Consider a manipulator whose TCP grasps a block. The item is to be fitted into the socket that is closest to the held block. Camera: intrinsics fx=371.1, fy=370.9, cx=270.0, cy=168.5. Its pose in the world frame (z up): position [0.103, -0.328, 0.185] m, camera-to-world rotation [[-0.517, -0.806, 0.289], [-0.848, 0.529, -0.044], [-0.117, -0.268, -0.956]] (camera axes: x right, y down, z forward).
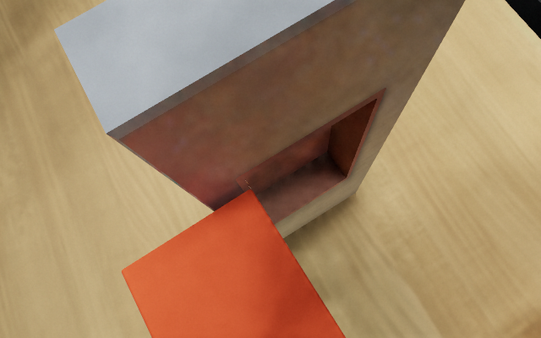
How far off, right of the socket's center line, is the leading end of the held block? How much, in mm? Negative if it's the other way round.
-36.9
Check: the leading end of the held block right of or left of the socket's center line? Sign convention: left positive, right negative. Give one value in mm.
36.9
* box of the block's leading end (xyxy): [119, 188, 276, 276]
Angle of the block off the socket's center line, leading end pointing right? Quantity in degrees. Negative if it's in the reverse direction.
-0.8
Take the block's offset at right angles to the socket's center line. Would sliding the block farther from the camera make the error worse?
Yes
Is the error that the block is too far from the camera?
Yes
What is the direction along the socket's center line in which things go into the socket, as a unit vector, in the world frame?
[1.00, 0.00, 0.00]
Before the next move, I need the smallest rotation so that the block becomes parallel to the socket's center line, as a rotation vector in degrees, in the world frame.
[0, -1, -1]
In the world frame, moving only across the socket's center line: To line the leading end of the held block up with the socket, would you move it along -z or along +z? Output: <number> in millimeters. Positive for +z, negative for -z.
2.6
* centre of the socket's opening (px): (310, 178)
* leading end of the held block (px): (221, 244)
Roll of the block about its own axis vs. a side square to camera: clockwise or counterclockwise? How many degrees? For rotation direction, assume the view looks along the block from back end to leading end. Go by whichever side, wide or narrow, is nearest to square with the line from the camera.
8.2 degrees counterclockwise
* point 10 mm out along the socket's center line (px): (327, 203)
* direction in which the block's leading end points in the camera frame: [-0.53, -0.80, 0.30]
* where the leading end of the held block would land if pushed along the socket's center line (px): (217, 238)
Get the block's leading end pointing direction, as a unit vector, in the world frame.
[1.00, 0.01, -0.01]
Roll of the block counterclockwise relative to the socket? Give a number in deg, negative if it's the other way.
-0.2
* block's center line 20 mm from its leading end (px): (251, 298)
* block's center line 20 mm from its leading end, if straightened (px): (251, 298)
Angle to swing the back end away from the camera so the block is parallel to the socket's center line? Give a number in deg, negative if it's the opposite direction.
0.5
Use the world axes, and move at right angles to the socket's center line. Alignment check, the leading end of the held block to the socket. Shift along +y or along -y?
-y
